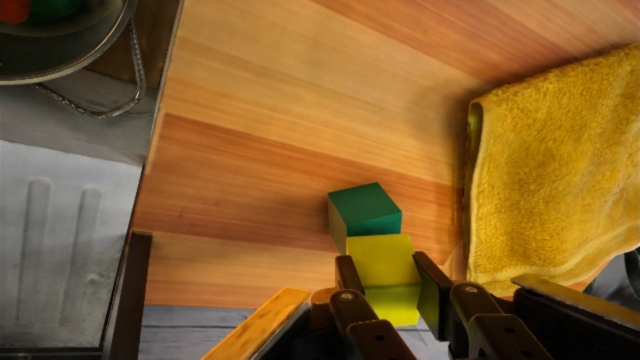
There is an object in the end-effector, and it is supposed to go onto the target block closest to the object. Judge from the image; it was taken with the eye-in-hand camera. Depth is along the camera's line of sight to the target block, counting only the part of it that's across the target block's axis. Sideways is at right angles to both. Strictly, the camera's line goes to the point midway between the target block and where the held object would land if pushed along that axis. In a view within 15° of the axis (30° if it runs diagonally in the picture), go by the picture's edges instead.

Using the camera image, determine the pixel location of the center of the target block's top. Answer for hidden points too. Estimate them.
(374, 241)
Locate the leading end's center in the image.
(375, 256)
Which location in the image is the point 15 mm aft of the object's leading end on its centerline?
(381, 280)
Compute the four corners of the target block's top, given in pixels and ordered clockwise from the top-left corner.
(346, 225), (403, 211), (399, 255), (347, 269)
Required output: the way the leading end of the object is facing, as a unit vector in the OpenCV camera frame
[-0.05, -0.58, 0.81]
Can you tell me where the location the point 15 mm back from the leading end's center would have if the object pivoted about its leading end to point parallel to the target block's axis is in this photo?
(389, 278)
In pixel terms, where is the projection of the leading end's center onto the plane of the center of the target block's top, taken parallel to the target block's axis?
(370, 247)
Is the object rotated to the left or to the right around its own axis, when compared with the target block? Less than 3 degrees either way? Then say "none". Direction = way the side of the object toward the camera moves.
none
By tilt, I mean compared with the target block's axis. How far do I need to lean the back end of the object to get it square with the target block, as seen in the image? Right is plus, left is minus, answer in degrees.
14.2°
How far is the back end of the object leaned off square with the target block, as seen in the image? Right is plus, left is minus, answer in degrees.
-14.2°
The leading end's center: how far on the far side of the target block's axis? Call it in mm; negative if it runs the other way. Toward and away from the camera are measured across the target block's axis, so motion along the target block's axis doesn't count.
2.3
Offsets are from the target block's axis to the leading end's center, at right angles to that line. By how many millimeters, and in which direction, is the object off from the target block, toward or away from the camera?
2.3 mm away from the camera
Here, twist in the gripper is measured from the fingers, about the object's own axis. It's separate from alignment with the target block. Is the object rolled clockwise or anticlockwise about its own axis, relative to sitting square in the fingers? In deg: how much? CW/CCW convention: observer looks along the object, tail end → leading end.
Anticlockwise, 1.8 degrees
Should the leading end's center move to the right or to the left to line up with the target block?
Right
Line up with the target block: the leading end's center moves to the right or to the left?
Right
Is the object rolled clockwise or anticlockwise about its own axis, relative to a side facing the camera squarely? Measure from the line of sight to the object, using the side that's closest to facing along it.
Clockwise
